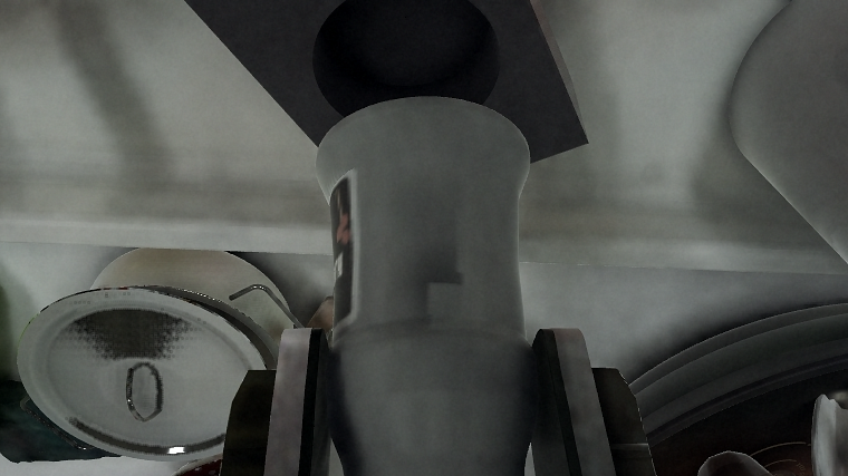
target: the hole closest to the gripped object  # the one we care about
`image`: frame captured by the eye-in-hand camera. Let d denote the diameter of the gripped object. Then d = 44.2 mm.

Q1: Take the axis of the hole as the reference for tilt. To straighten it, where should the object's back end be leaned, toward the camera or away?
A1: It should be leaned toward the camera.
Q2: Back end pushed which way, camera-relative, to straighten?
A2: Toward the camera.
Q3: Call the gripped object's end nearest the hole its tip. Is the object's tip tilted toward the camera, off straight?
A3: Yes.
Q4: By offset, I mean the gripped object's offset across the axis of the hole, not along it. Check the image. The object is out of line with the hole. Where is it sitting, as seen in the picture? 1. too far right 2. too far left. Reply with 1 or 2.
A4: 1
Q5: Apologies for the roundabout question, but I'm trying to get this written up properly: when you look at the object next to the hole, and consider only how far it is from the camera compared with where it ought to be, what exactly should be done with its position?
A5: Move it farther from the camera
